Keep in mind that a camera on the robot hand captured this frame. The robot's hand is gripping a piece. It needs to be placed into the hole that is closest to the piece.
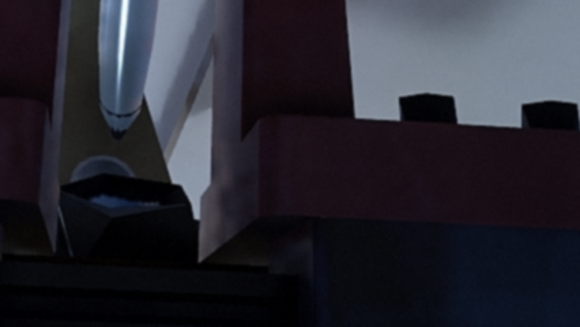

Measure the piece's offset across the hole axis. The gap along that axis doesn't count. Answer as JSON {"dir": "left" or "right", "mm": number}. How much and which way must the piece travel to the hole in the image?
{"dir": "left", "mm": 1}
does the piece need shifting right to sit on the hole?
no
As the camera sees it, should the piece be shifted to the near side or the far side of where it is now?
the near side
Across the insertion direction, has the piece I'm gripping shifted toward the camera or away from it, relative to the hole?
It has shifted away from the camera.
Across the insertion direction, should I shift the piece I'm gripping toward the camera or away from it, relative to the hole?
I should shift it toward the camera.
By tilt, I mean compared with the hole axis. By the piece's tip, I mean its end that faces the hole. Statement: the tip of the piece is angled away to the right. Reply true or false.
true
